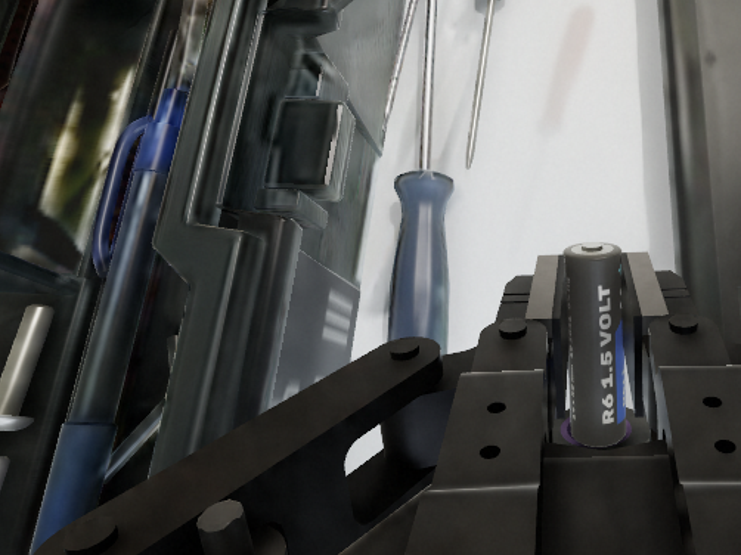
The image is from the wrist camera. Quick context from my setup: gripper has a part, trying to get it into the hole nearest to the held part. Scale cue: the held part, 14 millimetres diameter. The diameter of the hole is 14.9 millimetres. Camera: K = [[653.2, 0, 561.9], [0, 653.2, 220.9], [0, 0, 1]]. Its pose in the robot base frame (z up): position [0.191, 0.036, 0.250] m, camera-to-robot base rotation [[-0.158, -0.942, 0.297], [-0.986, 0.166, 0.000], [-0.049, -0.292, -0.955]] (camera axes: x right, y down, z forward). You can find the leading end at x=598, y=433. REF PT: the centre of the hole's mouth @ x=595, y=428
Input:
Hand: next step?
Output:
Move the part 0.7 mm to the left and 3.9 mm away from the viewer. Then slide it straight in.

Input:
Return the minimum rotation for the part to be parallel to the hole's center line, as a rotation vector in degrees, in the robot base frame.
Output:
[0, 0, 0]

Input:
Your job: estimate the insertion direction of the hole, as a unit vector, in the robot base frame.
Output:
[-0.86, 0.13, -0.50]
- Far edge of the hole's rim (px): x=595, y=413
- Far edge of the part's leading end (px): x=598, y=418
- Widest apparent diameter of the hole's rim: 58 px
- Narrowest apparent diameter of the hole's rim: 31 px
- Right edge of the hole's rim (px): x=624, y=428
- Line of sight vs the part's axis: 59°
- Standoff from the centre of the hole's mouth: 1.0 mm
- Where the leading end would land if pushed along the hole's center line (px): x=598, y=436
